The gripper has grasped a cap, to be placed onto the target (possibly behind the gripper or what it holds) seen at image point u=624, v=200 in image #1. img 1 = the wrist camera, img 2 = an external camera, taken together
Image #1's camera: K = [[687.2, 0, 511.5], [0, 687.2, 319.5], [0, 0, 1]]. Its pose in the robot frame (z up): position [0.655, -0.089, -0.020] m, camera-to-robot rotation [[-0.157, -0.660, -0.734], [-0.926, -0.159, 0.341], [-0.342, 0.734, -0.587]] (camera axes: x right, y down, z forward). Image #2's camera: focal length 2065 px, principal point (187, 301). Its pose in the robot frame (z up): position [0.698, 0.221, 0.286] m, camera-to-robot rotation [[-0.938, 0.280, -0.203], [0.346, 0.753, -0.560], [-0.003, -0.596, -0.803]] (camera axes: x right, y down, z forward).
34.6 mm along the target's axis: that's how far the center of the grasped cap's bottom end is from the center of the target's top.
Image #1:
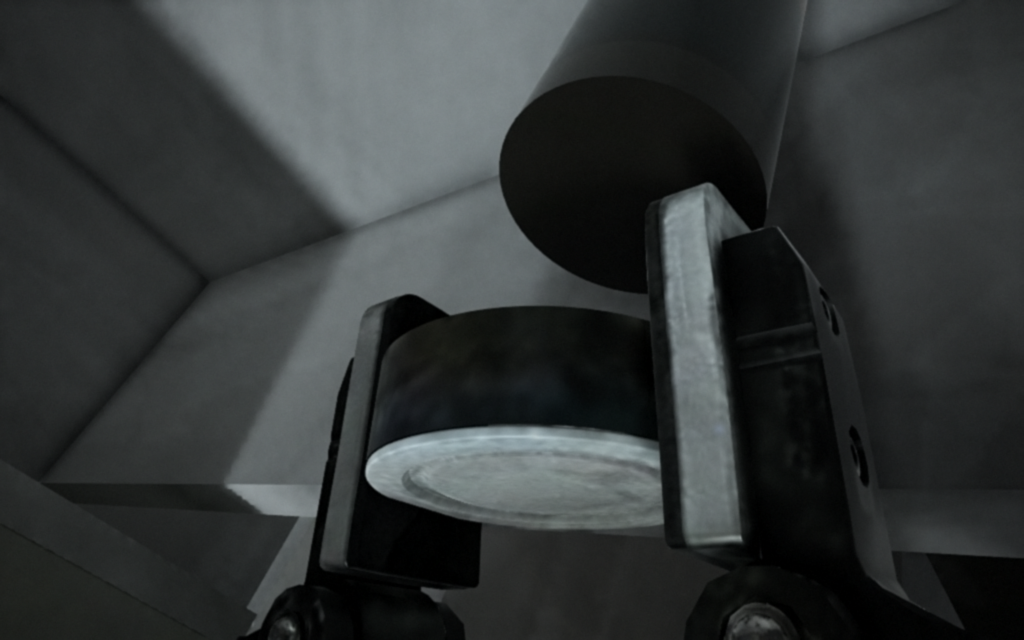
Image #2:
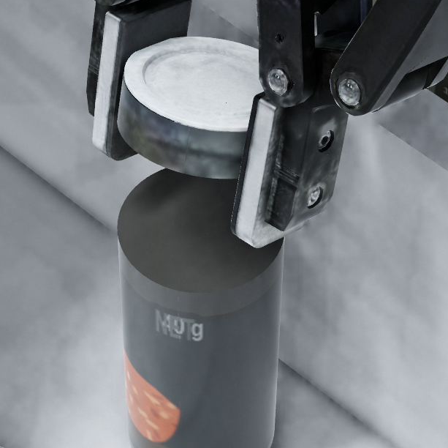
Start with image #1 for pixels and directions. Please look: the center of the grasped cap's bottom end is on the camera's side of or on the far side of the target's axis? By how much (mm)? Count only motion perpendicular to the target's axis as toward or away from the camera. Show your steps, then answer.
Image #1: leading end at (549, 386), target at (624, 200)
Image #2: leading end at (206, 130), target at (201, 225)
Let g be the gap along the axis, d the offset away from image #1's camera, and s the offset to the right in image #1
s ≈ -0.3 mm
In image #1 it looks 23.7 mm out along the axis: 0.66 g + 0.75 d = 23.7
In image #2 it looks 1.0 mm across the axis (right is positive): 1.0 d - 0.03 s = 1.0
Solving: g = 34.8 mm, d = 1.0 mm
So: 1.0 mm to the far side
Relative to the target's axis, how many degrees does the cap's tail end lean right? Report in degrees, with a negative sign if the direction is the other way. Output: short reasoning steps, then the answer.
Leading end at (549, 386)
10 mm back along its center line: (546, 467)
If it were straight, that would be at (521, 456)
The difference has a component of 27.3 px right
At about 8.9 px/mm, that's 27.3 / 8.9 = 3.1 mm
Its tail end leans asin(3.1 / 10) = 18° that way, so its leading end points left
So: +18
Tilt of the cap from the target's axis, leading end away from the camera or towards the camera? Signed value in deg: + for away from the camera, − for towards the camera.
-9
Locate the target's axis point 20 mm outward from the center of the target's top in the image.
(587, 295)
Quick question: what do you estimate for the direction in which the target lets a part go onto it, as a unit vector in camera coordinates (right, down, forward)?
[0.34, -0.73, 0.59]
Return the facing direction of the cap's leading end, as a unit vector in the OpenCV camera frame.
[0.06, -0.89, 0.46]
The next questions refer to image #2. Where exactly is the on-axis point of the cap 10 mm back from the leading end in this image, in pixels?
(212, 91)
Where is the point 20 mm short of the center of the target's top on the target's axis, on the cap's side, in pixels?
(201, 171)
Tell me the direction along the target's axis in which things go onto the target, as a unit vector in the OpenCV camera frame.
[0.00, 0.60, 0.80]
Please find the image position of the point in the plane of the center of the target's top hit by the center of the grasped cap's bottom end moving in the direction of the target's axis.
(205, 226)
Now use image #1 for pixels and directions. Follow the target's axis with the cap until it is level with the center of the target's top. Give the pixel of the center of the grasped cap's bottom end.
(621, 204)
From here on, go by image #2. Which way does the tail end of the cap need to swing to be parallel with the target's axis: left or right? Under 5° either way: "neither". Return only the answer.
Left
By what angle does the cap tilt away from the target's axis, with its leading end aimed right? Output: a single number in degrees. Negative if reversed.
-8
